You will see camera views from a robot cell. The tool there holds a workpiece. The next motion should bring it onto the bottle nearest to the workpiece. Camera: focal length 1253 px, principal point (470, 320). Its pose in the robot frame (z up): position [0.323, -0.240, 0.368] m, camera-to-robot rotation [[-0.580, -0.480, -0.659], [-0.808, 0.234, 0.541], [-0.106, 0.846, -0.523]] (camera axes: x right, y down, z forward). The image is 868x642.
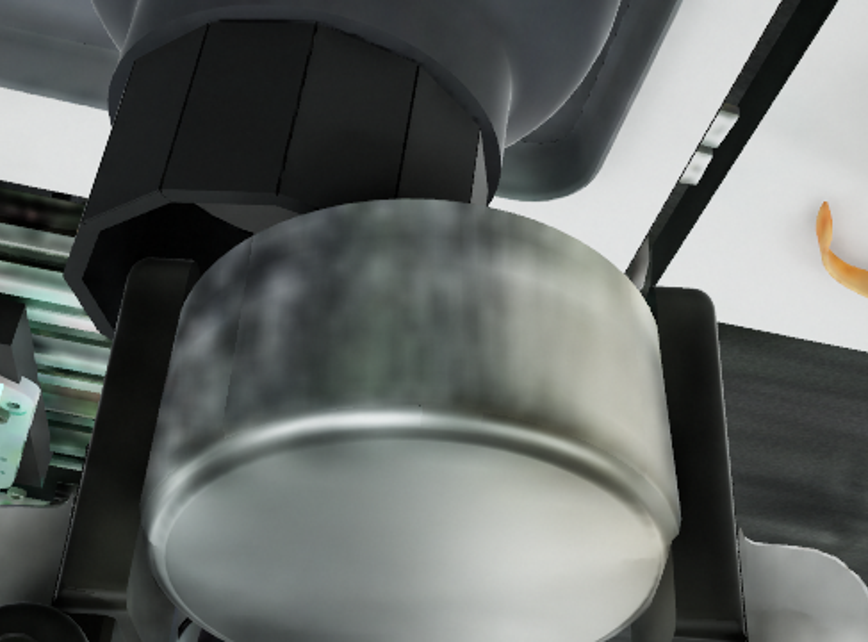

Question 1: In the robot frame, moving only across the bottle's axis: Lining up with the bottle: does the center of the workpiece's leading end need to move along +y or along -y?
+y

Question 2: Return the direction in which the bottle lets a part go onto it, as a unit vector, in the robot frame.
[0.00, 0.00, -1.00]

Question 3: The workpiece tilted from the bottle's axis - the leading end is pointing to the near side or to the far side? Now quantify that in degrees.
Far side, 9 degrees

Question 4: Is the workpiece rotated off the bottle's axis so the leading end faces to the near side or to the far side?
Far side

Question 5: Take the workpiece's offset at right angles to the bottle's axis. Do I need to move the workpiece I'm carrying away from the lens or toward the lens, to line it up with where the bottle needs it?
I need to move it away from the lens.

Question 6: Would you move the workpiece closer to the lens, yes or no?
No

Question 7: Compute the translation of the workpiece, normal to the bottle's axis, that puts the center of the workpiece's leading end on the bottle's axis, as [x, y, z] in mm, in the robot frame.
[8.8, 15.1, 0.0]

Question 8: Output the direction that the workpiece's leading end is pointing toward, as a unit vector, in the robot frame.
[-0.06, 0.17, -0.98]
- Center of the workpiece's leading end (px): (418, 369)
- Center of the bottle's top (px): (267, 314)
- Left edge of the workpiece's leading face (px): (174, 340)
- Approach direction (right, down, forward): [0.11, -0.85, 0.52]
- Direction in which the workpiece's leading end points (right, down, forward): [0.00, -0.76, 0.64]
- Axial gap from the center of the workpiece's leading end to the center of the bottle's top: 6.0 mm
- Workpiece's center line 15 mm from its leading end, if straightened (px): (399, 502)
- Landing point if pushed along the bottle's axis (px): (426, 320)
